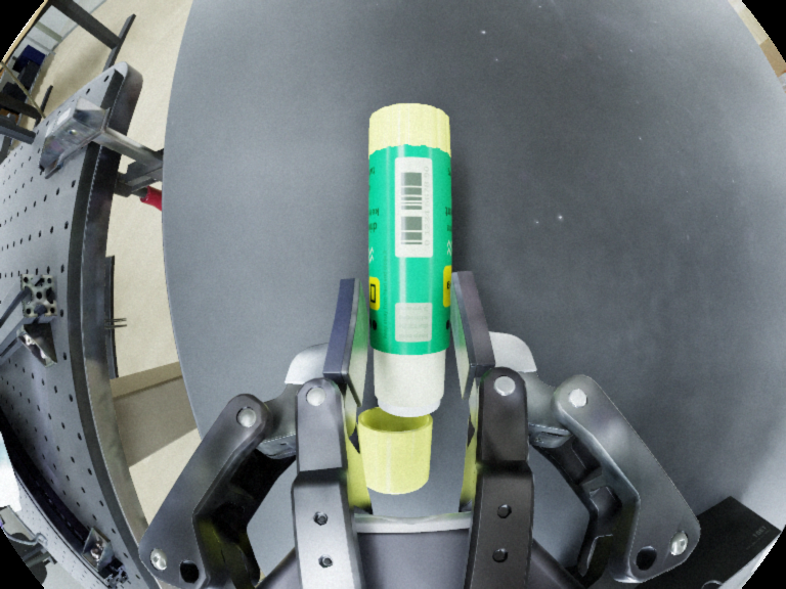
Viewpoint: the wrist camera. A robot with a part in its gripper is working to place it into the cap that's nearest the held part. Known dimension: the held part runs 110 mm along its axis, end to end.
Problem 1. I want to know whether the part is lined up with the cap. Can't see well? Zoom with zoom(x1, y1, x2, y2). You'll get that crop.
zoom(280, 170, 620, 510)
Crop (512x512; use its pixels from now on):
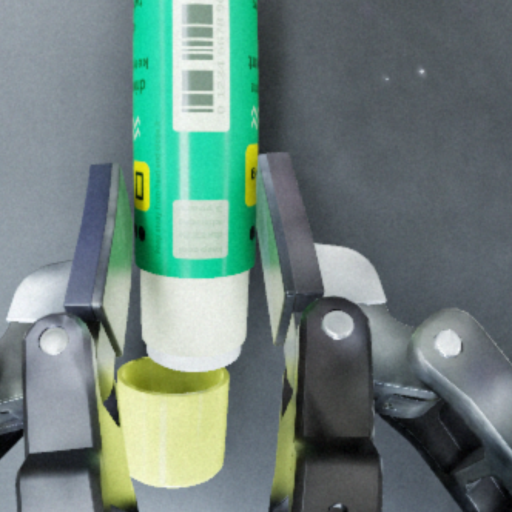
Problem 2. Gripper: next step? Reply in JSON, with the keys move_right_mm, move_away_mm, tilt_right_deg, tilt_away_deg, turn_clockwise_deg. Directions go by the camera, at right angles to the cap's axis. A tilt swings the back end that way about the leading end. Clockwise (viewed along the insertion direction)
{"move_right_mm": -5.4, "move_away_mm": 3.1, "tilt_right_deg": 1, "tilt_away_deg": 7, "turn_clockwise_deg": 0}
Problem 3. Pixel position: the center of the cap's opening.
[173, 373]
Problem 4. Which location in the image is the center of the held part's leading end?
[193, 350]
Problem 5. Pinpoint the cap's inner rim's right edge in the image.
[223, 373]
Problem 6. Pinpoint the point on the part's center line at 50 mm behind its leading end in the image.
[195, 160]
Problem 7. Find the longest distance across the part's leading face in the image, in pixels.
94 px
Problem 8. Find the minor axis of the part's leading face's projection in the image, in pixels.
42 px
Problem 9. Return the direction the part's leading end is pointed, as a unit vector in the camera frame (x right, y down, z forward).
[0.00, 0.99, 0.12]
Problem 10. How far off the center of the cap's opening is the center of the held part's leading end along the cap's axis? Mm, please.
8.0 mm
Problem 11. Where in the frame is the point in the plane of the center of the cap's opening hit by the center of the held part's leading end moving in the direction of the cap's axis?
[192, 377]
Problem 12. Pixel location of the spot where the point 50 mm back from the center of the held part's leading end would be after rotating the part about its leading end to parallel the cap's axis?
[197, 160]
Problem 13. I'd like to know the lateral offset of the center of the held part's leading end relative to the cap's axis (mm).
6.2 mm
